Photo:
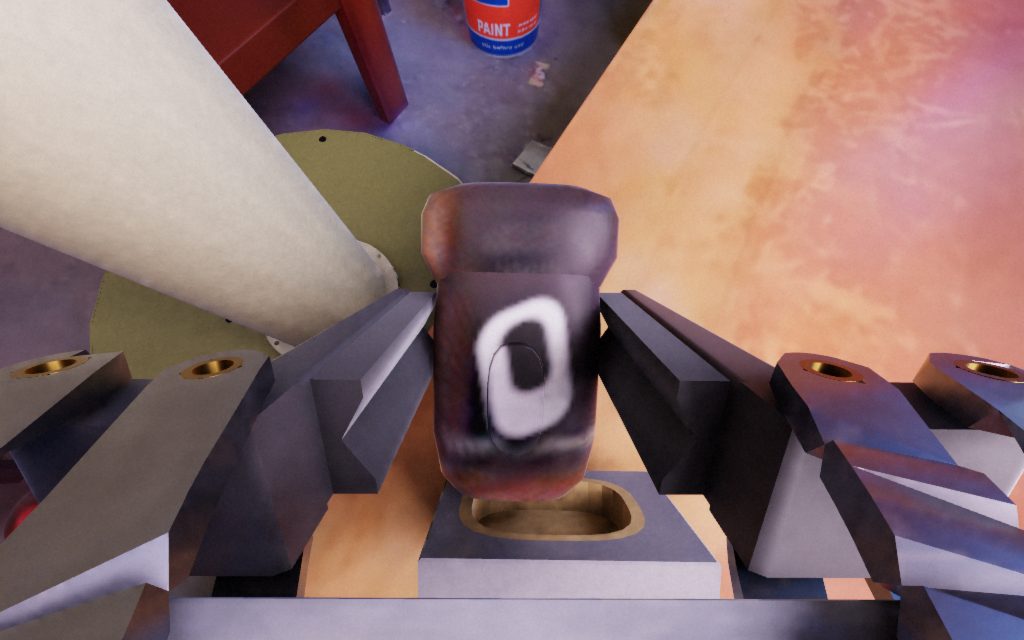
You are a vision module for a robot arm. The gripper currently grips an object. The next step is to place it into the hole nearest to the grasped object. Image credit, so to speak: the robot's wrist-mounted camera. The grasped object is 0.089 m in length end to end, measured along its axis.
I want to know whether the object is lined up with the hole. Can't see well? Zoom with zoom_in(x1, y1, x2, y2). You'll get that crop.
zoom_in(140, 80, 650, 590)
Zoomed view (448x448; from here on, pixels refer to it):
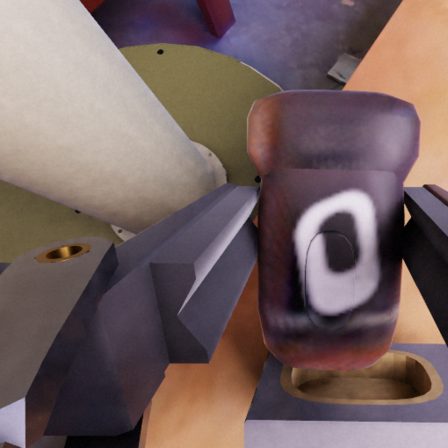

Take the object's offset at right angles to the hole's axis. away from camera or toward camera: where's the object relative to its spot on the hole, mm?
away from camera, 6.1 mm

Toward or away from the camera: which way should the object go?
Toward the camera

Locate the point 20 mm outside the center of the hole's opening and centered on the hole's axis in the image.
(361, 313)

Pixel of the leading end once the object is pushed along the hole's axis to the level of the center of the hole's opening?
(327, 359)

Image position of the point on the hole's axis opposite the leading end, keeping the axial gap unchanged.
(359, 370)

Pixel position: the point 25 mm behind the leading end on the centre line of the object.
(328, 290)

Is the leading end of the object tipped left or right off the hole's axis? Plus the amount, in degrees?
Left, 1°

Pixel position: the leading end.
(327, 358)

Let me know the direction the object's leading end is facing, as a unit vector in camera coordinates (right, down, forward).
[-0.03, 0.99, 0.10]

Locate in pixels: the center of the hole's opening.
(359, 372)

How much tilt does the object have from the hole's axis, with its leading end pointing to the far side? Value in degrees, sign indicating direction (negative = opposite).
1
